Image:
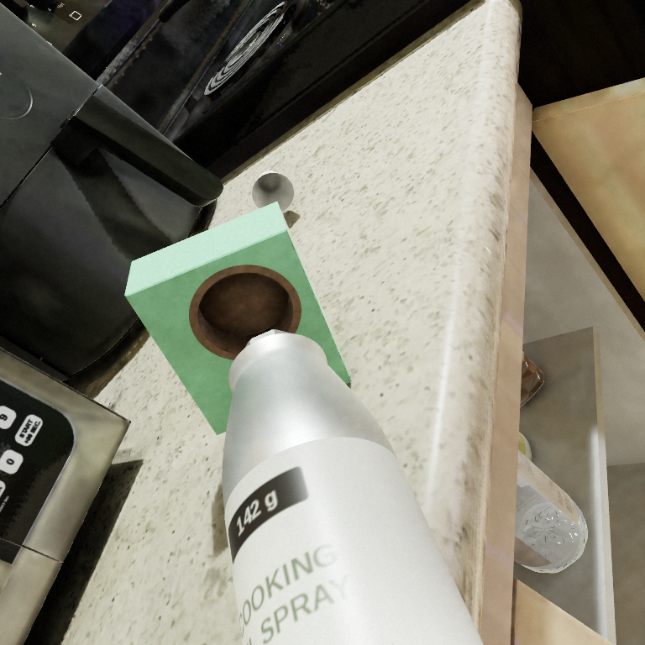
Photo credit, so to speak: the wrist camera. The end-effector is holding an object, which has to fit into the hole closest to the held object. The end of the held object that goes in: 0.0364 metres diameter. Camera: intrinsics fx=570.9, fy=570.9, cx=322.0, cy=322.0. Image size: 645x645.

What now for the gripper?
Tilt the object's back end 4° left and 5° towards the camera, pivoting on its leading end. Move the object 7.8 mm left. Then guide it straight in.
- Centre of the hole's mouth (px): (246, 315)
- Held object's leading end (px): (273, 355)
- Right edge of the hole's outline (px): (293, 307)
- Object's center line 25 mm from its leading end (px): (286, 401)
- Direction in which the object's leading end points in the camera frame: [-0.25, -0.58, 0.77]
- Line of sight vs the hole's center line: 31°
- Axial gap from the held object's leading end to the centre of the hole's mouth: 33.5 mm
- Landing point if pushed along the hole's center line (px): (264, 310)
